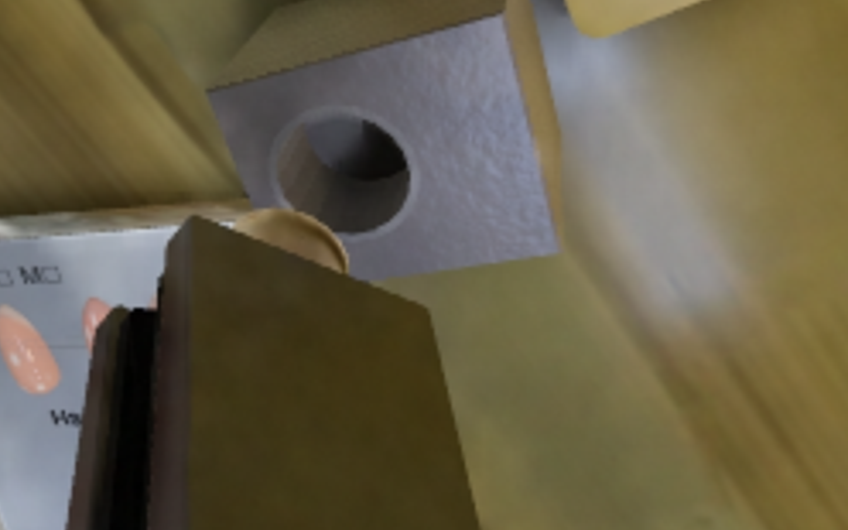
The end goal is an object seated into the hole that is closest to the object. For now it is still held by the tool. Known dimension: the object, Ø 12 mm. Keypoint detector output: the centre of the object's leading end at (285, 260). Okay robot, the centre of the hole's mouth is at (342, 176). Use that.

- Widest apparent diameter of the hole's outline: 135 px
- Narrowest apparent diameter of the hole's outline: 117 px
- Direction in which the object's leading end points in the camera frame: [0.28, -0.59, 0.76]
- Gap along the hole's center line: 21.9 mm
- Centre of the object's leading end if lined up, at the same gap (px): (295, 282)
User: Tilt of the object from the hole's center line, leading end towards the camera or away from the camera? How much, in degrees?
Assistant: Towards, 5°
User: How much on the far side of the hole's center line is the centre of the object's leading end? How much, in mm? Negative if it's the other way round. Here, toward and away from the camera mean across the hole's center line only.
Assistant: -1.9
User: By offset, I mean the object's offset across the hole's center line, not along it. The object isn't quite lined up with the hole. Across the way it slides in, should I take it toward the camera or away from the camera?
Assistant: away
